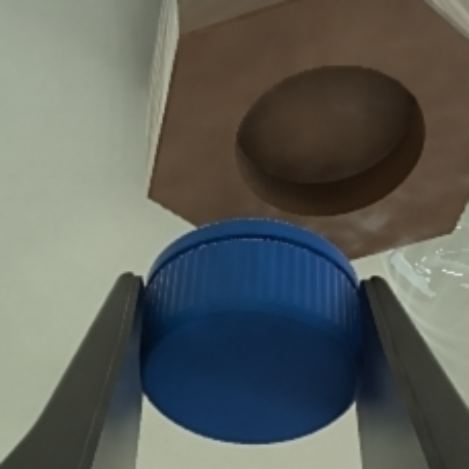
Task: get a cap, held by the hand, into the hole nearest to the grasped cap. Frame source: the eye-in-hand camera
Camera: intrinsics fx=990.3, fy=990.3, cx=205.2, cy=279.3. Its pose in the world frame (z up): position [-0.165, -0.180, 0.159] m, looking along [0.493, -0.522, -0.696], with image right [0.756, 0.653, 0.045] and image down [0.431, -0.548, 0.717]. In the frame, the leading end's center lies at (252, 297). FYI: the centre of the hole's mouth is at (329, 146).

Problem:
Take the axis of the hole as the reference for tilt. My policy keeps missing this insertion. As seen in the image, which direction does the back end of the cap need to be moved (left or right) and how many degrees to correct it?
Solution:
Right, 5.6 degrees
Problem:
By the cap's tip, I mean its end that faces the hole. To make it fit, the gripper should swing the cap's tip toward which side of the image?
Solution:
Left
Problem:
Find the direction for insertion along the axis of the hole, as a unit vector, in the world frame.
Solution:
[0.00, 0.00, -1.00]
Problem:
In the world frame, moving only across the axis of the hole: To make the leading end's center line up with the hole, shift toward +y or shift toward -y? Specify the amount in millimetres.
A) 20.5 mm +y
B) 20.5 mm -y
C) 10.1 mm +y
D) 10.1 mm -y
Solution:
C
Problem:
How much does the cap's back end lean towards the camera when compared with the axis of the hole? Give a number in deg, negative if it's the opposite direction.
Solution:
1.3
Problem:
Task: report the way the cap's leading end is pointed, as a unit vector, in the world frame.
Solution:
[0.08, 0.06, -0.99]
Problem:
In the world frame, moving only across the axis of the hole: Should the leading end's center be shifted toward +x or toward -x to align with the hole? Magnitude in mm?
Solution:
11.6 mm +x
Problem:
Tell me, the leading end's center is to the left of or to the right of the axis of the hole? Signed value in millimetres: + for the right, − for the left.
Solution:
-15.1
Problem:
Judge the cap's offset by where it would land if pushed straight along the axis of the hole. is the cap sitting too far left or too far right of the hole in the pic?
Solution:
too far left
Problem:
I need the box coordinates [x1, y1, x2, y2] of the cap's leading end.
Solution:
[145, 217, 360, 366]
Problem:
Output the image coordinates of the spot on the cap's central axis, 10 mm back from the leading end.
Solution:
(250, 352)
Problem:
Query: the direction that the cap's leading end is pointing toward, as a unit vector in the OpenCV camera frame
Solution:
[0.06, -0.71, 0.70]
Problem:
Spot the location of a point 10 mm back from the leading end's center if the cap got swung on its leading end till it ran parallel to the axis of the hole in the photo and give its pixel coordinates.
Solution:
(257, 352)
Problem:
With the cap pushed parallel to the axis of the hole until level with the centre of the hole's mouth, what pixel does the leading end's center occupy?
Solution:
(236, 148)
